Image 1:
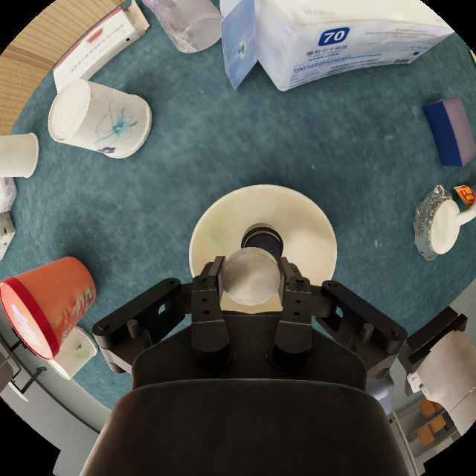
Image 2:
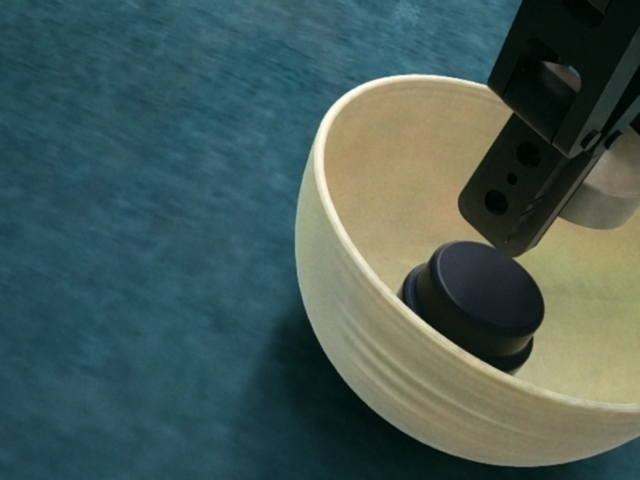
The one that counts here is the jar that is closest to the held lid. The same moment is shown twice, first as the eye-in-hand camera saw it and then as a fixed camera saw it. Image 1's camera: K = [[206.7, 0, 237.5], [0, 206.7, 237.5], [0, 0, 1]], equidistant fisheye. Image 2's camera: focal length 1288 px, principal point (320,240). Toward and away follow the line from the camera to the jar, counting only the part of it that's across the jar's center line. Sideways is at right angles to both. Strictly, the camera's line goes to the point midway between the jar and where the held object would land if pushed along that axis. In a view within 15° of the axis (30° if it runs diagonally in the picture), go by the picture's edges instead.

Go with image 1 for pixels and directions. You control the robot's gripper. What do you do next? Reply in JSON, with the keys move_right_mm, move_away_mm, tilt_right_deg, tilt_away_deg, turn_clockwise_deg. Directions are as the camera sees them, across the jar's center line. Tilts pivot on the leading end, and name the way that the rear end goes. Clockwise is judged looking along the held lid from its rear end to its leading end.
{"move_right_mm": 10.8, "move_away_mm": -1.7, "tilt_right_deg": 0, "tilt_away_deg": 1, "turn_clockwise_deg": 0}
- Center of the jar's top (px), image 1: (263,252)
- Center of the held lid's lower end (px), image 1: (251,273)
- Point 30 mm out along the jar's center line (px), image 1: (265,267)
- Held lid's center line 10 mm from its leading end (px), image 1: (251,279)
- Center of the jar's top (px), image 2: (490,283)
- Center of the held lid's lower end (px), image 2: (565,174)
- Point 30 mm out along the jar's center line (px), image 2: (545,204)
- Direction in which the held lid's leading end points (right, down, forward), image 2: [-0.40, 0.67, 0.62]
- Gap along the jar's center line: 34.2 mm
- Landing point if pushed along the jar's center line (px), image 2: (503,263)
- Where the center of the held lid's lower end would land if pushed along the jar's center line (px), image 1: (250,255)
